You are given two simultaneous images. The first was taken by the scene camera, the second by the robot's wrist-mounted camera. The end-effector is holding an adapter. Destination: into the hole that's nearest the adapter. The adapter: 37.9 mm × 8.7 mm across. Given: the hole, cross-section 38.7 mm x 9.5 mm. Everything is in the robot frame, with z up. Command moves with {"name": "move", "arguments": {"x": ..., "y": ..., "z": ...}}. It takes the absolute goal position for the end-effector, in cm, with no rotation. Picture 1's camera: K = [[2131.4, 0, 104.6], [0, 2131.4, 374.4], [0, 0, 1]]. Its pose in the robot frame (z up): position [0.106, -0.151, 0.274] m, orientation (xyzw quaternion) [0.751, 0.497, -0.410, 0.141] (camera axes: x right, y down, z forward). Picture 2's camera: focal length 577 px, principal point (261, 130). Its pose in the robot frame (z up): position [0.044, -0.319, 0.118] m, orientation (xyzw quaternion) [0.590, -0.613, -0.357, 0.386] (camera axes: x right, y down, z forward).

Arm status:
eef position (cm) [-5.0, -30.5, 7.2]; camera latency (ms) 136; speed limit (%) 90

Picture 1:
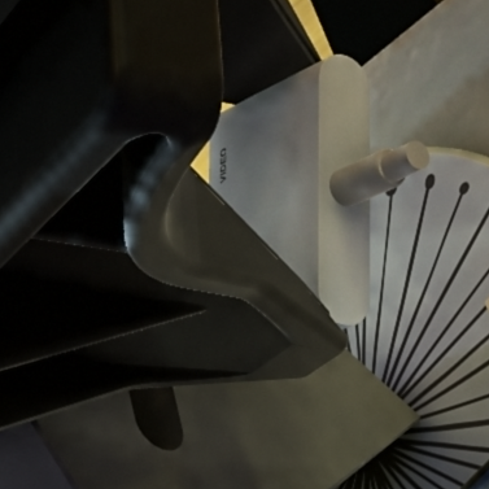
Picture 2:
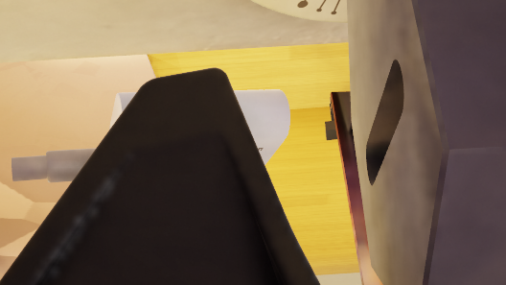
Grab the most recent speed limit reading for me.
90%
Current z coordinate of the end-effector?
7.2
